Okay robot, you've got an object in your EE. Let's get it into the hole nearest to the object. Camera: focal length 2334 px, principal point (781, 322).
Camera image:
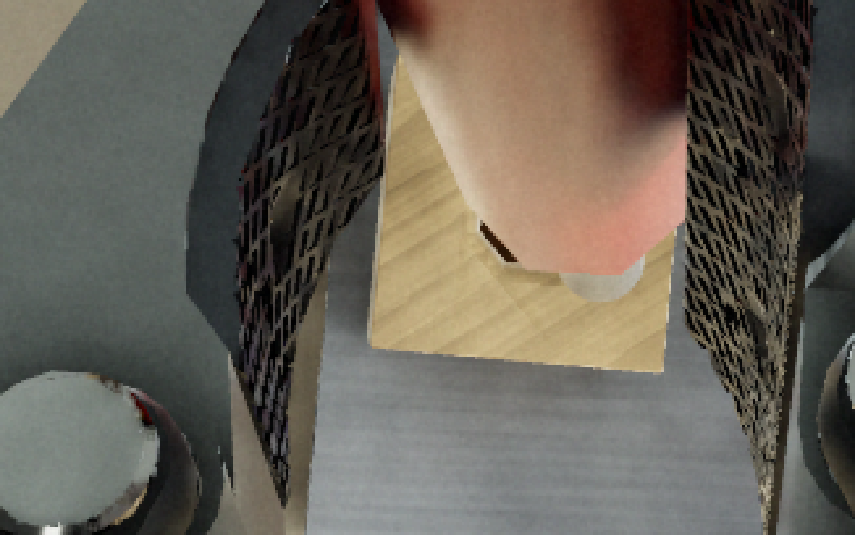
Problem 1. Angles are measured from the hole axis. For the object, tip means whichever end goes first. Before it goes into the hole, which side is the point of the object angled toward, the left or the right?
It's angled toward the right.
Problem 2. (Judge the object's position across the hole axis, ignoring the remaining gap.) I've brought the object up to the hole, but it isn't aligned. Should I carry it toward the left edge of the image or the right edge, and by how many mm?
The left edge, 5.8 mm
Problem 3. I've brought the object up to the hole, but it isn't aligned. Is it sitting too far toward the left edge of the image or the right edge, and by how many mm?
The right edge, 5.8 mm
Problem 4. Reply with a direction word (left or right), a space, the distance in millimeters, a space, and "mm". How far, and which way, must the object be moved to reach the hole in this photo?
left 5.8 mm
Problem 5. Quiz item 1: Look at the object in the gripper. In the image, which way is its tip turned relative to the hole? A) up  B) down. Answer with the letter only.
B
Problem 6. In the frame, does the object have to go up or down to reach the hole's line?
It has to go up in the frame.
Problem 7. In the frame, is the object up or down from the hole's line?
It's down from the line in the frame.
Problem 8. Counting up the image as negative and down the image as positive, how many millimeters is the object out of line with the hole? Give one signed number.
+4.7 mm
